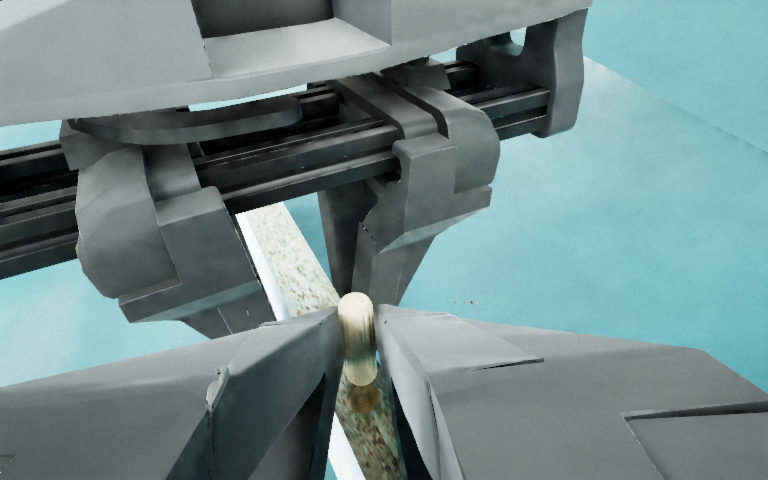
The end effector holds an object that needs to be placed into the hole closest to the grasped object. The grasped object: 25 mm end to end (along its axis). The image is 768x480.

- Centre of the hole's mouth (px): (364, 397)
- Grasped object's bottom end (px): (361, 377)
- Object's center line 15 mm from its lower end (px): (357, 332)
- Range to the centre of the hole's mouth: 12.2 cm
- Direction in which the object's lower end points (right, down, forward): [0.04, 0.85, 0.52]
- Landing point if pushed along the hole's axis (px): (362, 380)
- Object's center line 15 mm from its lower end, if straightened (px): (357, 337)
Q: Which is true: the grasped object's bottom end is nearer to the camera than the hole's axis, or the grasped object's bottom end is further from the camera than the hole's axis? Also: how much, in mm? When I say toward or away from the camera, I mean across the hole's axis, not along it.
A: 5 mm further
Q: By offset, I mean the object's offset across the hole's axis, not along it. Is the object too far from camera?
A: Yes
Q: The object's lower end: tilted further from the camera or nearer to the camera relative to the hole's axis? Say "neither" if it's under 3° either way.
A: Nearer
